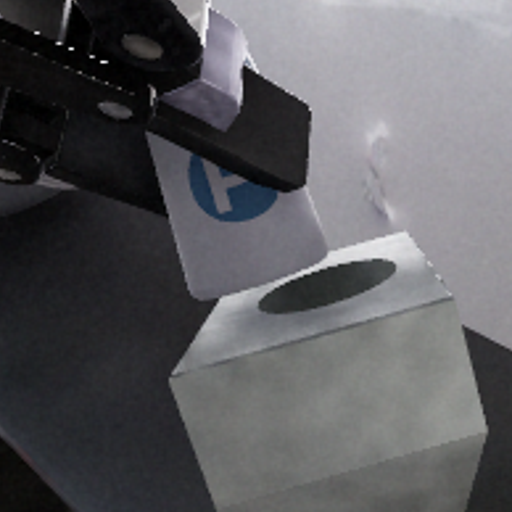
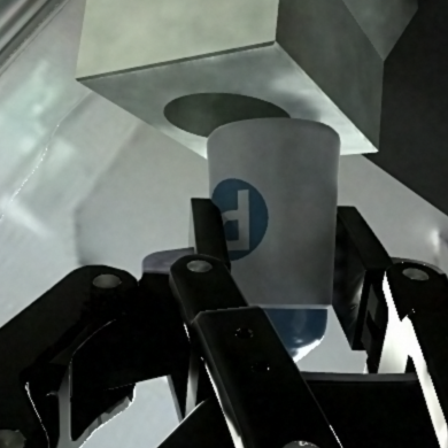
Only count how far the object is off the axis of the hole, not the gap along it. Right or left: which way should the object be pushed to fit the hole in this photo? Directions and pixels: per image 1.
It should be pushed to the right.
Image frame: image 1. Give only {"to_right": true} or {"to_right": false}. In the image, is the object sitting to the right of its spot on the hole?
{"to_right": false}
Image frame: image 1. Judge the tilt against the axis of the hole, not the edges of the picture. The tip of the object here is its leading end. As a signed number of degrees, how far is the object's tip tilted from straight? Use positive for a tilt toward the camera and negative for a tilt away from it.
+7°
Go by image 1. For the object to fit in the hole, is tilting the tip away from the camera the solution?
Yes
